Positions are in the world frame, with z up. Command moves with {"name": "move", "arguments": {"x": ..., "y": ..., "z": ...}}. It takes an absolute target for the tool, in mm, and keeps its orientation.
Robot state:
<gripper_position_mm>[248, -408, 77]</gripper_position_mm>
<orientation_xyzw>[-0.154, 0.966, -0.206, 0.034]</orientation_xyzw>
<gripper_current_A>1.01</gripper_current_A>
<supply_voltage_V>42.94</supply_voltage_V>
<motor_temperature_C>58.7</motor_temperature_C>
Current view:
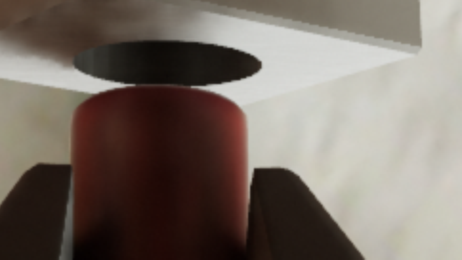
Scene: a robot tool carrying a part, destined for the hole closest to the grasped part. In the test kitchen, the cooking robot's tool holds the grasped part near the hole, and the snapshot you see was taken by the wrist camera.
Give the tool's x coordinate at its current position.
248

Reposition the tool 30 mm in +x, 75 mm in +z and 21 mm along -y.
{"name": "move", "arguments": {"x": 278, "y": -429, "z": 152}}
